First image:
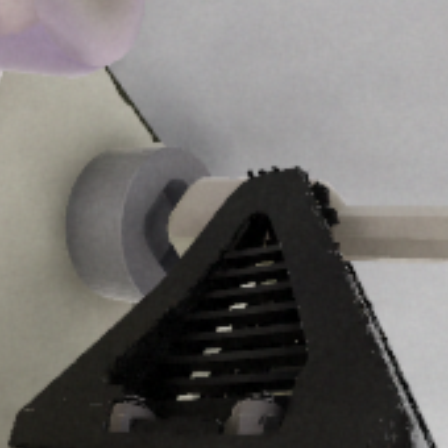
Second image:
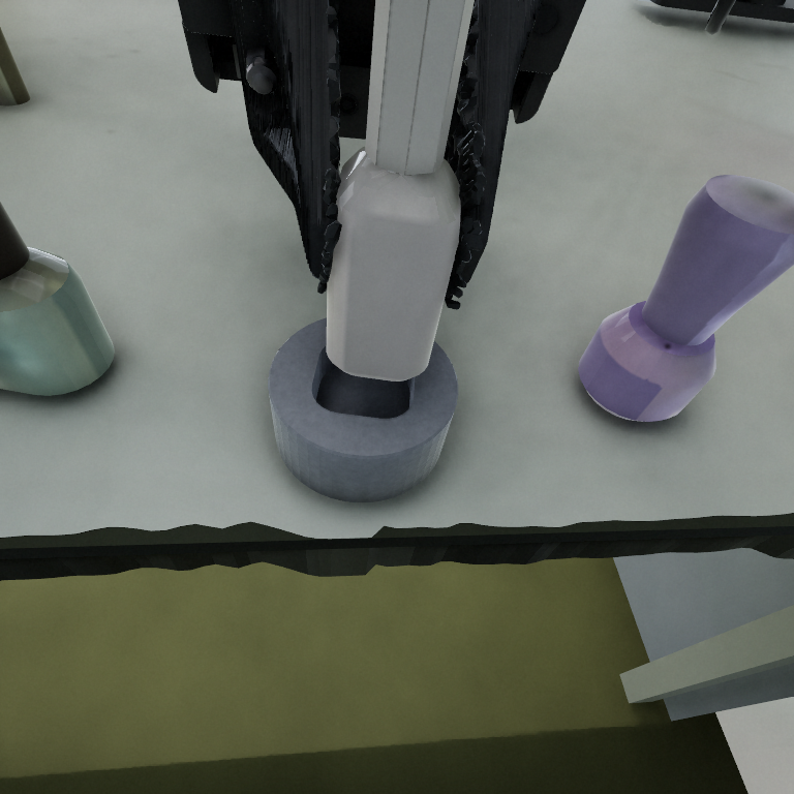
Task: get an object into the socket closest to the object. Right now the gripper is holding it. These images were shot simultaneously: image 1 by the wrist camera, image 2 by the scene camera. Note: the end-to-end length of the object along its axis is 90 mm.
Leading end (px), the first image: x=194, y=227
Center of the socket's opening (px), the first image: x=176, y=227
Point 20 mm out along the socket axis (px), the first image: x=238, y=231
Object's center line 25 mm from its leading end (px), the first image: x=278, y=231
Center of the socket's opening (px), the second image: x=365, y=376
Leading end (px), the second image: x=378, y=347
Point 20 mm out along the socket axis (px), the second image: x=371, y=310
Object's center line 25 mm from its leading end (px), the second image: x=391, y=251
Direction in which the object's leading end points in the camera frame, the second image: [-0.12, 0.63, 0.77]
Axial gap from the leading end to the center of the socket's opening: 8.3 mm
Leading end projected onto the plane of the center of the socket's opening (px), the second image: x=376, y=372
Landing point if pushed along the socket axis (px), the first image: x=169, y=225
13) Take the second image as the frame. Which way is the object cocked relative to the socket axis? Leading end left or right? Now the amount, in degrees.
Left, 0.8°
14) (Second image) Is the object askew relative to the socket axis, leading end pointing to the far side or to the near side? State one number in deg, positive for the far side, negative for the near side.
-0.4
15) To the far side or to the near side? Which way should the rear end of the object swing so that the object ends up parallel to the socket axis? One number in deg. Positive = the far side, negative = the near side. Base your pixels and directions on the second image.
-0.4
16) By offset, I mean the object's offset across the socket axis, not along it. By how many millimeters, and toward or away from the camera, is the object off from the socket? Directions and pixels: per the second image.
1.5 mm away from the camera.
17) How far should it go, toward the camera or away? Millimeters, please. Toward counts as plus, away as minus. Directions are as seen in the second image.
+1.5 mm
